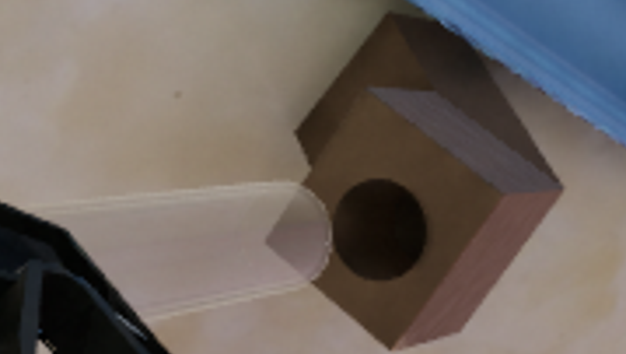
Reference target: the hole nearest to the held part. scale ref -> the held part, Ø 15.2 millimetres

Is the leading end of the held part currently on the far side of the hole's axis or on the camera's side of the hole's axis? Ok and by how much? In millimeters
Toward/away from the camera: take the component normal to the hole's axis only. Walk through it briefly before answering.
Leading end at (283, 235), hole at (378, 230)
Gap along the axis ≈ 28.2 mm
Pushed straight in, it lands at (368, 225)
Its miss has a component of 9.6 px away from the camera
Scale that way ≈ 5.94 px/mm
Offset = 9.6 / 5.94 = 1.6 mm
Answer: 1.6 mm to the far side
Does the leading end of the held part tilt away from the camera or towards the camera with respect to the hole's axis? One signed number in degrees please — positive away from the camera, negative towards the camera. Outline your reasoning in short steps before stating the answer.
If it were straight, the held part would be seen about 28° from end-on
It's seen about 28° from end-on
Its rear end leans 28 - 28 = 0°
Answer: 0
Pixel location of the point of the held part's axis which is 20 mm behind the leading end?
(209, 247)
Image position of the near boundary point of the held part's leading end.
(332, 229)
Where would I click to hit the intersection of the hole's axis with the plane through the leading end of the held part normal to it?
(294, 240)
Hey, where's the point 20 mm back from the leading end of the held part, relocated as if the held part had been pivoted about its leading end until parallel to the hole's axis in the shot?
(209, 244)
